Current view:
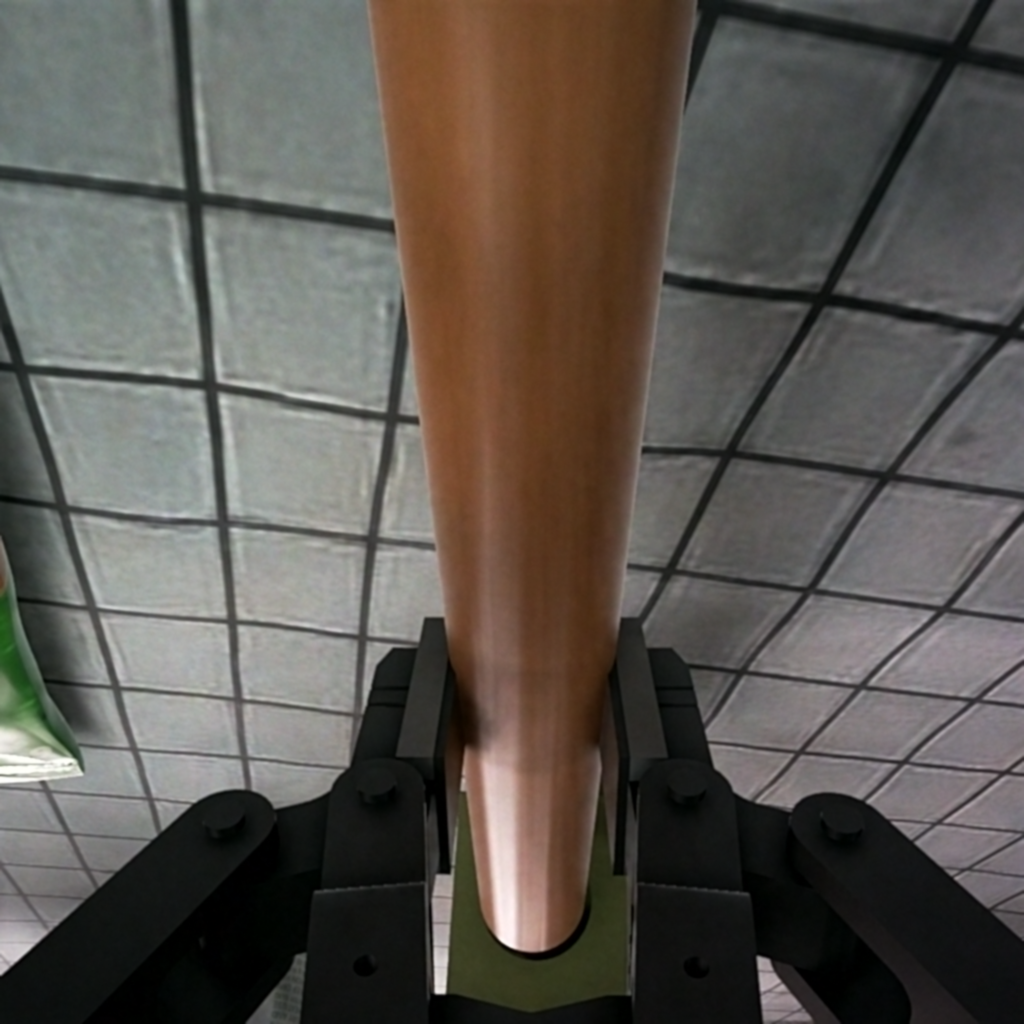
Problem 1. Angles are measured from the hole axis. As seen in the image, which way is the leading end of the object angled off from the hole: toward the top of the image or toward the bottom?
bottom
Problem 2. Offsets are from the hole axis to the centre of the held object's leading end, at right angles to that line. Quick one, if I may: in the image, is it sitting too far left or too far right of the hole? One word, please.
right
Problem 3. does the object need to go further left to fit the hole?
yes
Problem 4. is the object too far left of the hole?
no
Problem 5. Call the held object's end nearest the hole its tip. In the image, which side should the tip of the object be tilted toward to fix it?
Right
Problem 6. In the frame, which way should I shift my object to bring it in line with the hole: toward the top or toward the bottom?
top
